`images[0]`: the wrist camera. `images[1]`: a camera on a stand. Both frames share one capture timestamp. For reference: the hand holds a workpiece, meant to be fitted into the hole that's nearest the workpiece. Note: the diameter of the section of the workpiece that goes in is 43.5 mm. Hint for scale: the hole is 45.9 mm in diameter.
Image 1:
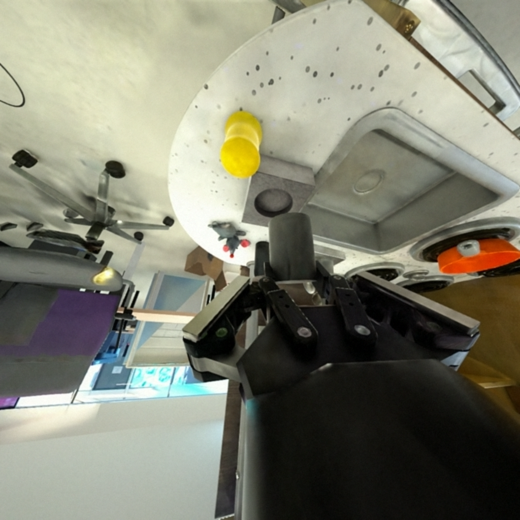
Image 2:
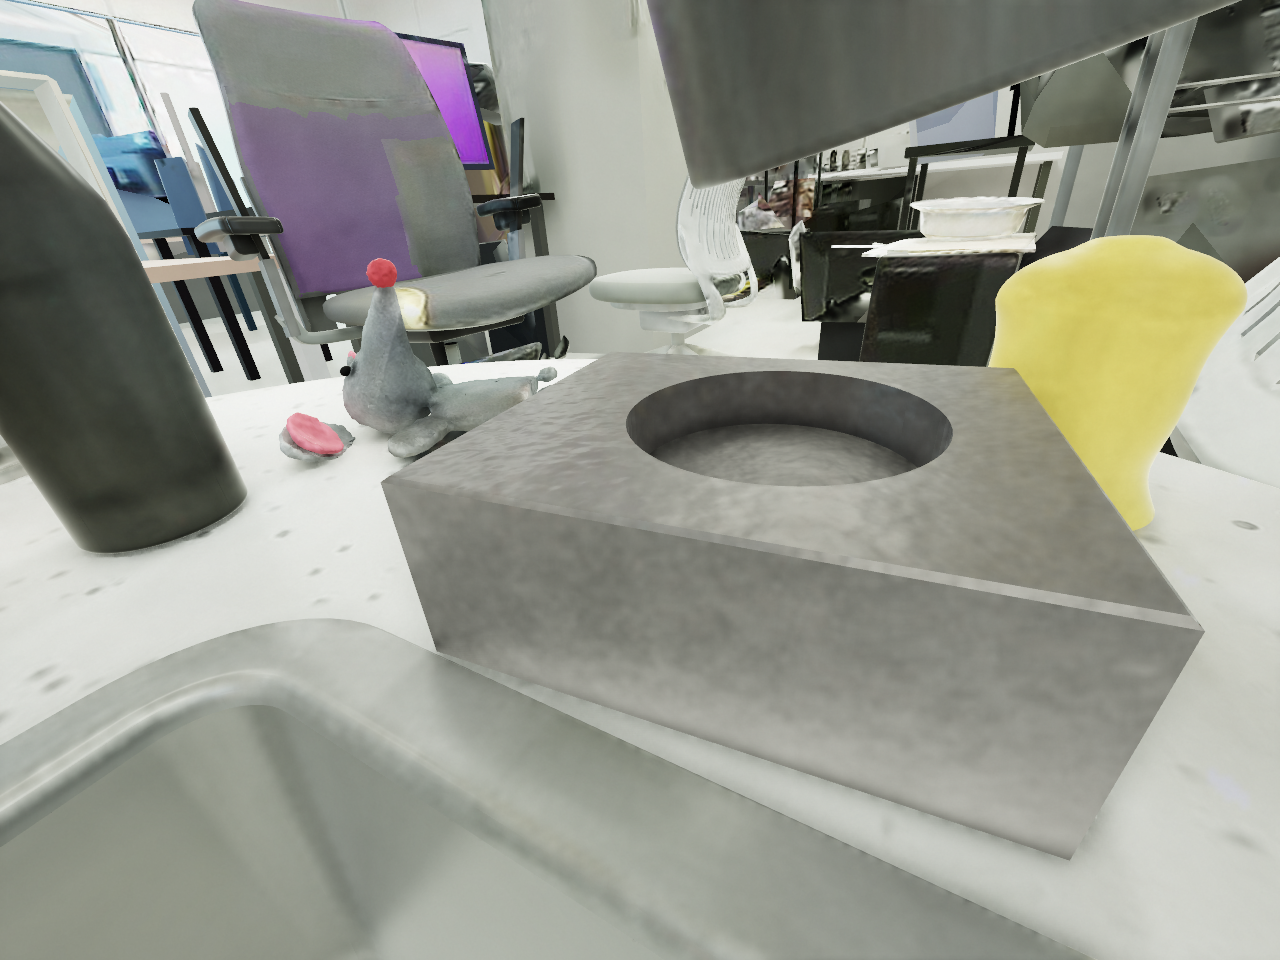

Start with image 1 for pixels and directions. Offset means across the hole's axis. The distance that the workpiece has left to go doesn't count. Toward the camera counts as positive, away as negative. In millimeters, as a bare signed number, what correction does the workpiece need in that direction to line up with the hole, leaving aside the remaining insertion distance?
-7.7

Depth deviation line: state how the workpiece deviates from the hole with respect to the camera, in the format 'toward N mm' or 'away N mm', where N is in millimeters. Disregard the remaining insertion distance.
toward 7.7 mm

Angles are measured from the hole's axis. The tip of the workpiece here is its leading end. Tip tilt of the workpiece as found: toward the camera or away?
As found, the tip is tilted 15° toward the camera.

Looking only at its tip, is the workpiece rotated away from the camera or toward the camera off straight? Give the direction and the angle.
Toward the camera, 15°

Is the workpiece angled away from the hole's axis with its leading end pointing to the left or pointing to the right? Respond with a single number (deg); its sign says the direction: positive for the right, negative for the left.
-2

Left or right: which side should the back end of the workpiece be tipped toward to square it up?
Left

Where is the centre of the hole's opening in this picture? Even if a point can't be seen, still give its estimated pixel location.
[273, 204]

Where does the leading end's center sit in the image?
[289, 222]

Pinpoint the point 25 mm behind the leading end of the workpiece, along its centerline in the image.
[290, 245]

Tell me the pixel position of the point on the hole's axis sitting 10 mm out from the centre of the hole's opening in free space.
[273, 210]

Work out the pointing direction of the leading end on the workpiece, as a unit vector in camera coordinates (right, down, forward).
[-0.03, -0.98, 0.21]

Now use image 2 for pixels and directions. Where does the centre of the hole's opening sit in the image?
[777, 413]

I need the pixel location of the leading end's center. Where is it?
[929, 104]

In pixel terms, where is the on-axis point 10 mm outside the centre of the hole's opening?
[782, 346]

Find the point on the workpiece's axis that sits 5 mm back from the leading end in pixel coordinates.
[926, 35]

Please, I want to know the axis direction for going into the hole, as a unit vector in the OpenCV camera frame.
[0.06, 0.89, 0.46]

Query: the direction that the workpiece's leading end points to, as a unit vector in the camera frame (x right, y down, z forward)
[0.31, 0.83, 0.46]

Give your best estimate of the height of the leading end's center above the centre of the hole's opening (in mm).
34.8 mm

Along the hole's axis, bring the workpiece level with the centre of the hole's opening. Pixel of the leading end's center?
[872, 459]

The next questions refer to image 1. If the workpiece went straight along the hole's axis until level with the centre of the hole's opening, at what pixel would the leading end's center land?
[287, 198]

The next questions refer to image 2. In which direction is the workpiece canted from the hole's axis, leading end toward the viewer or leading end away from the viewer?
Away

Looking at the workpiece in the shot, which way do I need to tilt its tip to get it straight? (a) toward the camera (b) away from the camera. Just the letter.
a
